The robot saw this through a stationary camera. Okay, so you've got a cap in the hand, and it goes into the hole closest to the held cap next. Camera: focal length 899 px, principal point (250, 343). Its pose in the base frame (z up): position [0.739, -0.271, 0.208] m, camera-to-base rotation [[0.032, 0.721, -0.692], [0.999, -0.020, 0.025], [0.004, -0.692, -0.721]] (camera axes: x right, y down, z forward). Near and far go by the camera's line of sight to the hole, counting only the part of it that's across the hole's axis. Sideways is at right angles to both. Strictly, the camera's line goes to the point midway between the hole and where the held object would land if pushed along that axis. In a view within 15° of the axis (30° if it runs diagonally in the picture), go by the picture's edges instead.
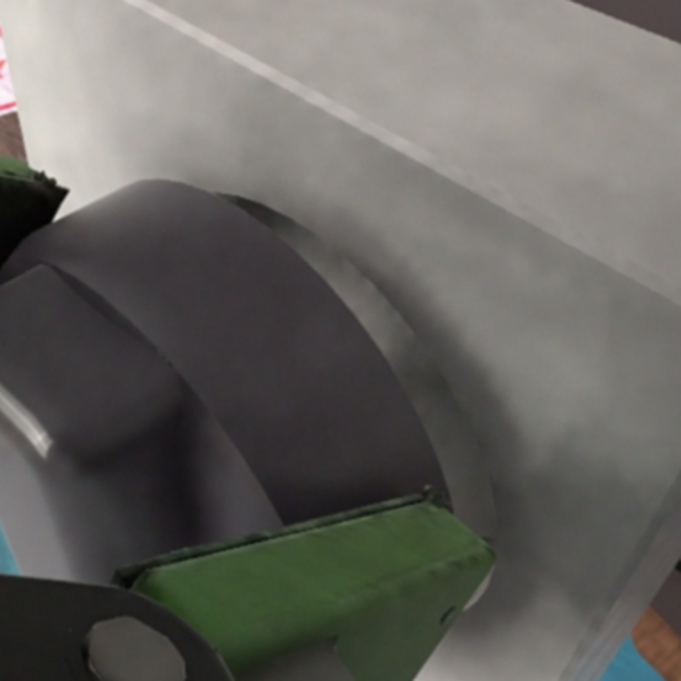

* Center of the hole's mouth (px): (292, 417)
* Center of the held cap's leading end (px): (253, 417)
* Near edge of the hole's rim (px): (413, 332)
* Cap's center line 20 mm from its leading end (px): (118, 514)
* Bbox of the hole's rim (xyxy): [140, 192, 496, 618]
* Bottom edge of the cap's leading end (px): (408, 633)
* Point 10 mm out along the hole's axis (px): (235, 459)
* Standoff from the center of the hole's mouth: 7.8 mm
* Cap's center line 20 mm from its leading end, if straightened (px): (119, 514)
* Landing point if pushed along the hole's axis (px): (298, 384)

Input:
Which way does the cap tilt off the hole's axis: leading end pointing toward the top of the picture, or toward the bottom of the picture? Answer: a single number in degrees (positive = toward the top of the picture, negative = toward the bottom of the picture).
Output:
-0.3

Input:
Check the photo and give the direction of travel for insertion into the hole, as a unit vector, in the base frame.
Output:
[-0.66, 0.75, 0.00]

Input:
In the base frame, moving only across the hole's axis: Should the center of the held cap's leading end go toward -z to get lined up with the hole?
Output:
Yes

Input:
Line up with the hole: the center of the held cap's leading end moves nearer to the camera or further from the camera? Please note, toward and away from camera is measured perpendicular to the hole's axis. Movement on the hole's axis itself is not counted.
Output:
Further

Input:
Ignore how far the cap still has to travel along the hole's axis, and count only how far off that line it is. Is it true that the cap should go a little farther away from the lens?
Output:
Yes

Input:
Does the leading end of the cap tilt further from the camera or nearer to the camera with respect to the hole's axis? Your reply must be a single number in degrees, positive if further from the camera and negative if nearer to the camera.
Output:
-0.8

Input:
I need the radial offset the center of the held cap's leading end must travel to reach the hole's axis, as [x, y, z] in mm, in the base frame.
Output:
[-0.6, -0.5, -7.1]
